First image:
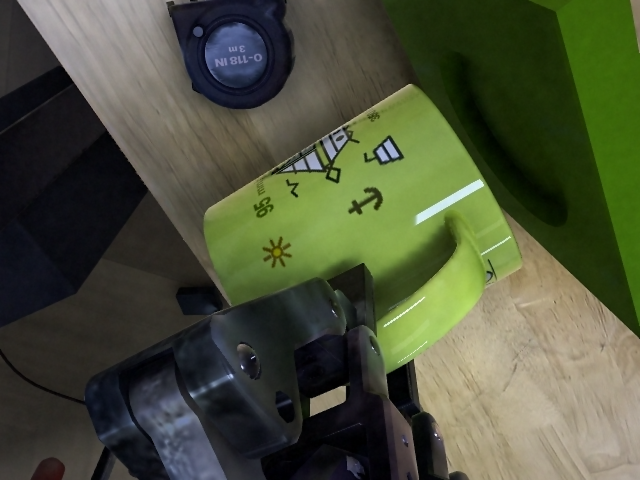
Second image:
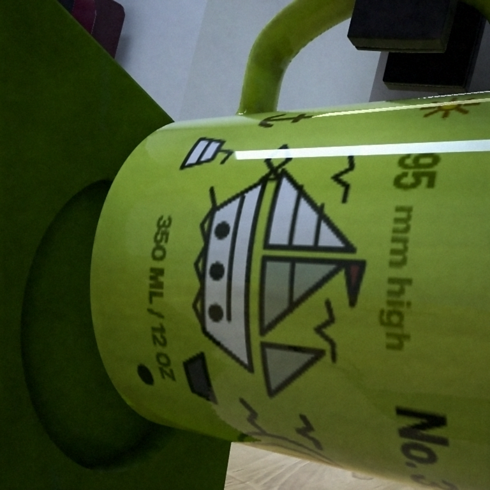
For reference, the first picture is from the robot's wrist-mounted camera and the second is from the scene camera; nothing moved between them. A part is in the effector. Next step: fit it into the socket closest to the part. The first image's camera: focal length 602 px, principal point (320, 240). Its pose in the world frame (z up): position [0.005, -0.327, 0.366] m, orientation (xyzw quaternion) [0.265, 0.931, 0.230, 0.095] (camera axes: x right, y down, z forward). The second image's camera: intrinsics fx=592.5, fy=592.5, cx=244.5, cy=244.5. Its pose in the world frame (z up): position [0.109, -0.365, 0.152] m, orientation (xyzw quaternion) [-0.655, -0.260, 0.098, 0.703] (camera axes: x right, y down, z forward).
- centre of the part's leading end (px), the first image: (465, 175)
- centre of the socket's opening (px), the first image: (499, 140)
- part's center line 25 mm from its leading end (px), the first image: (409, 208)
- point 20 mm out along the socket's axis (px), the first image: (458, 168)
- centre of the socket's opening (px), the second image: (136, 320)
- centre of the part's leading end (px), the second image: (195, 272)
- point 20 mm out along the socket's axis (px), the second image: (192, 321)
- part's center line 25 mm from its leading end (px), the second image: (274, 277)
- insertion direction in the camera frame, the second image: [-0.88, 0.04, 0.48]
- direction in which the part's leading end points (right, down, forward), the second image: [-0.86, -0.03, 0.50]
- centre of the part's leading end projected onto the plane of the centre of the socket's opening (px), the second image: (134, 273)
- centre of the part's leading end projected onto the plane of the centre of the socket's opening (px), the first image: (512, 143)

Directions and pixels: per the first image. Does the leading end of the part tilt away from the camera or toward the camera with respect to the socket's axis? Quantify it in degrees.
4 degrees toward

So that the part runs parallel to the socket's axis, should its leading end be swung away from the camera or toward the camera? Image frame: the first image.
away

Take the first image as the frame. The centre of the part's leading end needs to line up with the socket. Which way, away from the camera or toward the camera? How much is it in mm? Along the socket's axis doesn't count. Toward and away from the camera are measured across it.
13 mm away

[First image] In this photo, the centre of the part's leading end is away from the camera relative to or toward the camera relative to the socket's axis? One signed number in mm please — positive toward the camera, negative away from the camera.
13

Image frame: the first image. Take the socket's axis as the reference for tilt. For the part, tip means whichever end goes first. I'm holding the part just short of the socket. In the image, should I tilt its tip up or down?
Up

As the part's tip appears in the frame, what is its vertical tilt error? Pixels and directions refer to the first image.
Tip tilted down
